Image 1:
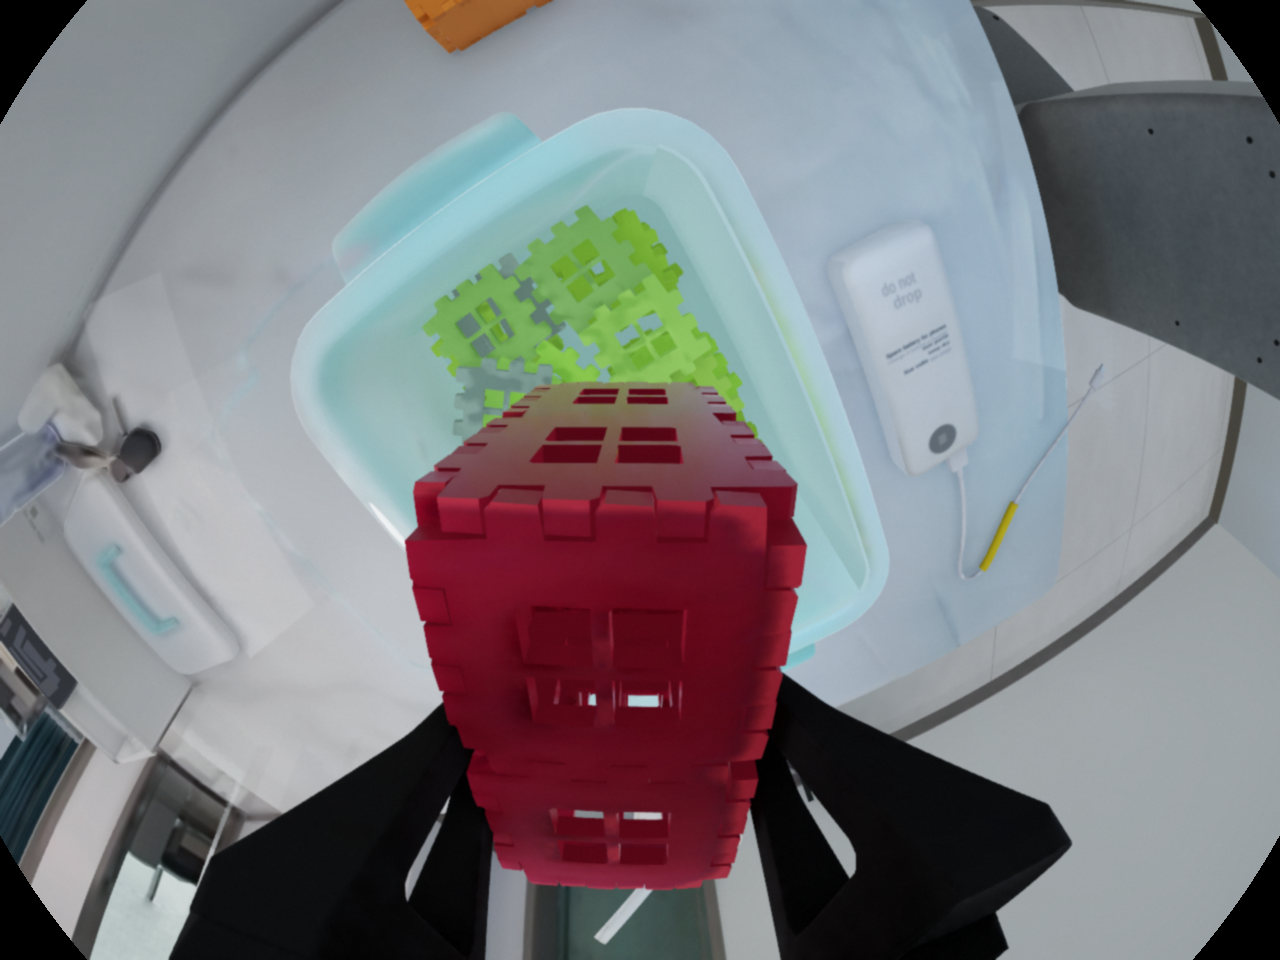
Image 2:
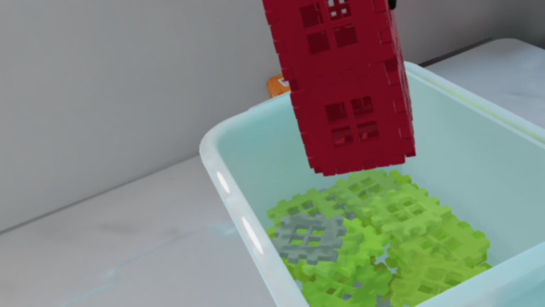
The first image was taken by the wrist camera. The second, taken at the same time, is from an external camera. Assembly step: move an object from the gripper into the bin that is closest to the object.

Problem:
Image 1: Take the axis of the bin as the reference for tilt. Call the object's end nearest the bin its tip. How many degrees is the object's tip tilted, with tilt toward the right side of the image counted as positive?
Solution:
3°
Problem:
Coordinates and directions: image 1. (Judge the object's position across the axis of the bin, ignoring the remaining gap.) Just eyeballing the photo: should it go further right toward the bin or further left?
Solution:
It should go further left.
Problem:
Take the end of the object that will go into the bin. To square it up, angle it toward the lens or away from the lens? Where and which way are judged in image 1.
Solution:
Toward the lens
